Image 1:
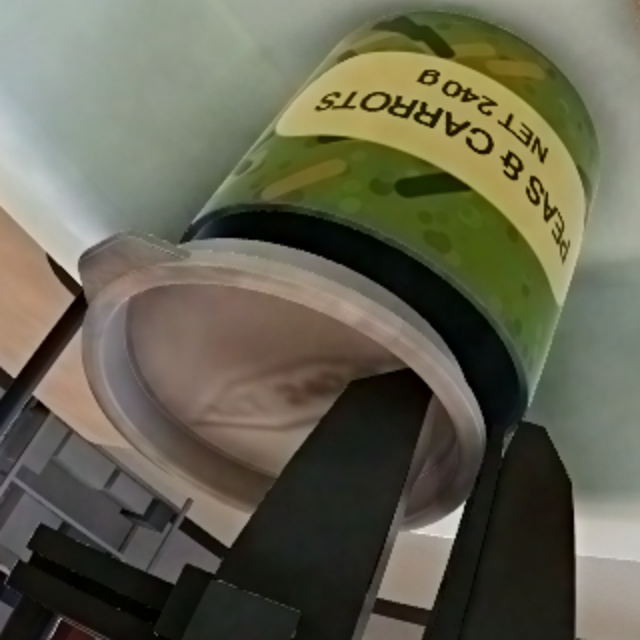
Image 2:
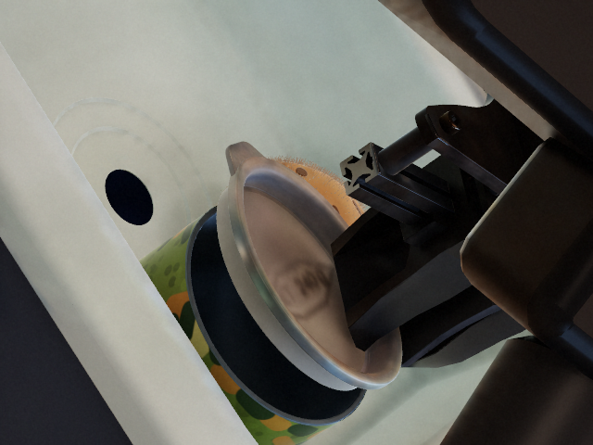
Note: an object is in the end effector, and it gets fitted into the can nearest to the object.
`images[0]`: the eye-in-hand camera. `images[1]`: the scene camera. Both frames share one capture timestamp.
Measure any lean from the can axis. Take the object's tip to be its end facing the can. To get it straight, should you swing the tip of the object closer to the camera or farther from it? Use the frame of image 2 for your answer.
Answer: farther
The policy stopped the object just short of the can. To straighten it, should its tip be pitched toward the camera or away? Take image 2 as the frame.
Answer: Its tip should be pitched away from the camera.
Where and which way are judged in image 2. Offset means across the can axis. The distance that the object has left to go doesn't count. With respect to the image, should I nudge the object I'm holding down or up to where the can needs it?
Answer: down
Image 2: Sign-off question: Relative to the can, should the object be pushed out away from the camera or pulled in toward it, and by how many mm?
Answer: Out away from the camera, 3.6 mm
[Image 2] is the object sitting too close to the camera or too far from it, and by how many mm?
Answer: too close to the camera, 3.6 mm
